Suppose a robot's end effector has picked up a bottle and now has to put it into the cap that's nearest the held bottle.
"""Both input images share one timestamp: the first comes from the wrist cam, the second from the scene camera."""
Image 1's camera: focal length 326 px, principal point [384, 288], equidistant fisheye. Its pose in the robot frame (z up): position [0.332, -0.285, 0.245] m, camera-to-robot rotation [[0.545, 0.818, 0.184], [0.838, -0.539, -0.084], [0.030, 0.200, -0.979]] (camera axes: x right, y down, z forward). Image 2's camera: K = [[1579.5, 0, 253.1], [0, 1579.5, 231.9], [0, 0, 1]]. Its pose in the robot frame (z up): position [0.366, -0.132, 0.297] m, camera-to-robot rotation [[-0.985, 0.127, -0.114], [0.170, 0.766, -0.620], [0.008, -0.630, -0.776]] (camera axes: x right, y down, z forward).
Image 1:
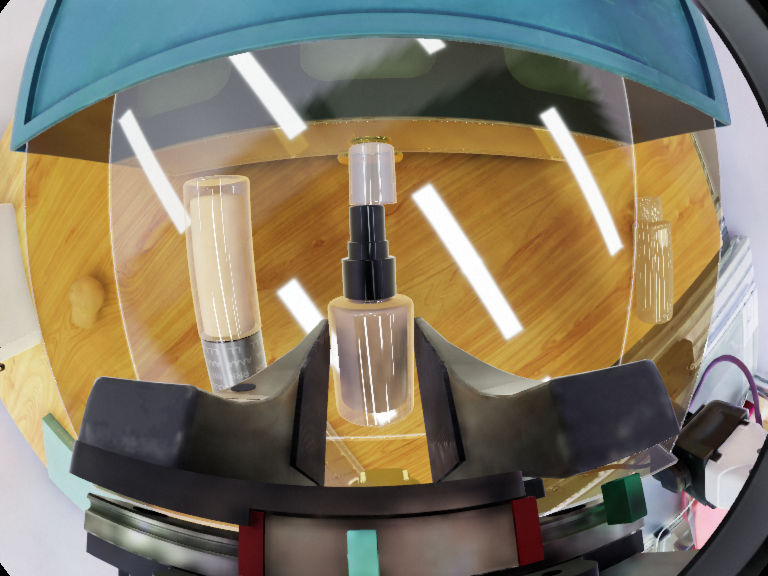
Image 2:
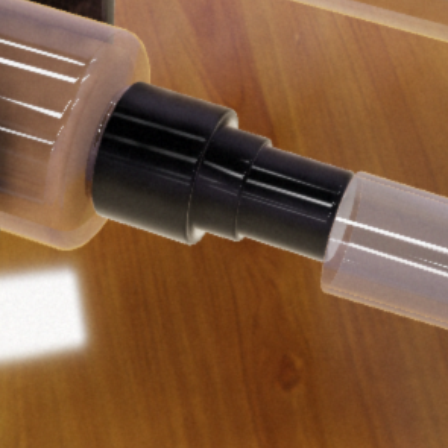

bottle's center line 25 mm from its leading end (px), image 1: [368, 265]
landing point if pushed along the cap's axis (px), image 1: [366, 203]
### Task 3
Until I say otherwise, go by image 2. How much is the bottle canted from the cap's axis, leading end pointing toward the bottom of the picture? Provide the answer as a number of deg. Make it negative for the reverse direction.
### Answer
1
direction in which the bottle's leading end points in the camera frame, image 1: [-0.03, -0.98, -0.18]
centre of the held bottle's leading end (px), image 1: [366, 205]
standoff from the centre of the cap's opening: 1 mm
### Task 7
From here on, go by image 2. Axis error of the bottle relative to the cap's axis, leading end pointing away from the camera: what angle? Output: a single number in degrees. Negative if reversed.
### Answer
1
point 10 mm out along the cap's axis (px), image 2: [281, 213]
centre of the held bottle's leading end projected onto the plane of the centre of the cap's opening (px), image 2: [347, 219]
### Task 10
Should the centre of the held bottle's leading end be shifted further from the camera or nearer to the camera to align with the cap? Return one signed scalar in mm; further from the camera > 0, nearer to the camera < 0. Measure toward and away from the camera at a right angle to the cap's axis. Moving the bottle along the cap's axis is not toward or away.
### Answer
-2
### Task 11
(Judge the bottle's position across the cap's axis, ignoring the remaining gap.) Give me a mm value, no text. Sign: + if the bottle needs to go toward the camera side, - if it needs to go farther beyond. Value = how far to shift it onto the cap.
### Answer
2
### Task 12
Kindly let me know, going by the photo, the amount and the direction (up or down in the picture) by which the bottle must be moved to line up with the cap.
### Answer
Down, 2 mm
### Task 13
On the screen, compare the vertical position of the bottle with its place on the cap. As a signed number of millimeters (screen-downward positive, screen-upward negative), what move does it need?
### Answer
+2 mm
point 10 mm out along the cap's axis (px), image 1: [373, 227]
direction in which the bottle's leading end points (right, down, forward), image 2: [0.93, 0.30, -0.21]
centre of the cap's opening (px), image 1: [373, 203]
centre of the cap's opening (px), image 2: [342, 231]
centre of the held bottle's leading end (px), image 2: [342, 218]
